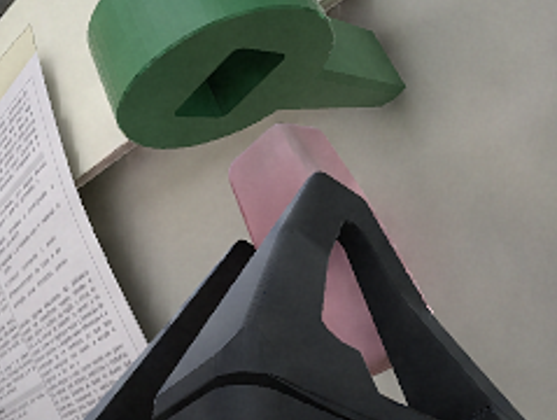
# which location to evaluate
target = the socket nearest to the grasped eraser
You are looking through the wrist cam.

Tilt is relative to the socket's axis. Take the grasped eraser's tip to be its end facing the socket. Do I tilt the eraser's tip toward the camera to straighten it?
Yes.
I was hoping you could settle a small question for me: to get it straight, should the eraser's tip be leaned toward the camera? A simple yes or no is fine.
Yes
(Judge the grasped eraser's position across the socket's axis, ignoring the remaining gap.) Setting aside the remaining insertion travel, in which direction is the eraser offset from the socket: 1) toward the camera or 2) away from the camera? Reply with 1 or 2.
2
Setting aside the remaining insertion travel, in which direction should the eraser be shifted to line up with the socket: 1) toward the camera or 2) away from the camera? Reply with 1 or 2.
1
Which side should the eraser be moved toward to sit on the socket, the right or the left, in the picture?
left
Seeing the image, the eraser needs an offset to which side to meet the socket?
The left
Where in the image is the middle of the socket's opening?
(229, 85)
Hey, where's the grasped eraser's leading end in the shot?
(269, 144)
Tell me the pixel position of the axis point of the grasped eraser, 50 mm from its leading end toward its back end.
(365, 326)
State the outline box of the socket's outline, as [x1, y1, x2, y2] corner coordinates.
[170, 46, 289, 118]
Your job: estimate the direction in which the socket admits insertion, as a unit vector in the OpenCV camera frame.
[-0.46, -0.81, 0.35]
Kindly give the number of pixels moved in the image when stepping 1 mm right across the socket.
4.1
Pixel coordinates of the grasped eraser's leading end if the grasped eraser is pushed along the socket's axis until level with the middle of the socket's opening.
(242, 90)
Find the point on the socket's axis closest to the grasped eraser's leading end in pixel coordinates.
(257, 141)
